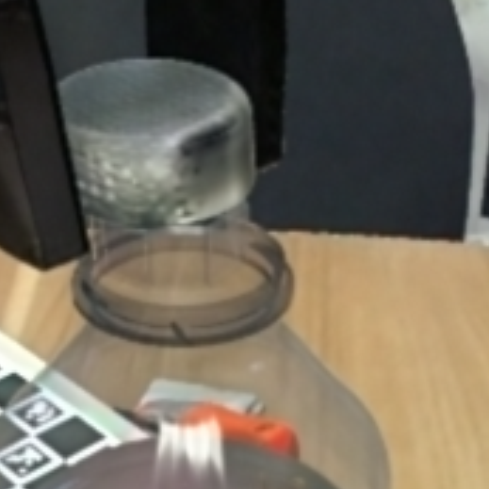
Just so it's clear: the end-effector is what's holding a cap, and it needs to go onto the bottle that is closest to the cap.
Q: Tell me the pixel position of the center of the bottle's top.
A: (166, 198)
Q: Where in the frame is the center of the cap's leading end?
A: (153, 173)
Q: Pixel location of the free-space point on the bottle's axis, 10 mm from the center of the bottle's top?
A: (162, 128)
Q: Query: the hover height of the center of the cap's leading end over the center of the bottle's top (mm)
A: 2 mm
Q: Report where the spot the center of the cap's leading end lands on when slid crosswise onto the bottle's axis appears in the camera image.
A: (165, 182)
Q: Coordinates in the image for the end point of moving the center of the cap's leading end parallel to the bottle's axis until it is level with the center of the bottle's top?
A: (154, 189)
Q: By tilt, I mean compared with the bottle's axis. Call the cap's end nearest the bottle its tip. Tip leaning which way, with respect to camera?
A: Away from the camera.
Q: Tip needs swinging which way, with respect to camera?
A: Toward the camera.
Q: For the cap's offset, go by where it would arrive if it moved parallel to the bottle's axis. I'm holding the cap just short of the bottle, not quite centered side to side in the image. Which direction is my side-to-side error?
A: Leftward.
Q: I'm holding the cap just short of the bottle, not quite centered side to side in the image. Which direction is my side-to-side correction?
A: Rightward.
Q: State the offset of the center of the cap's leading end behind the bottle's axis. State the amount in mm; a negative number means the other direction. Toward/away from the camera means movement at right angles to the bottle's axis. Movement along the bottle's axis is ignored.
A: 3
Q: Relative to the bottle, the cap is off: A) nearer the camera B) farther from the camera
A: B
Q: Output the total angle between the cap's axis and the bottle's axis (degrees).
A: 4°
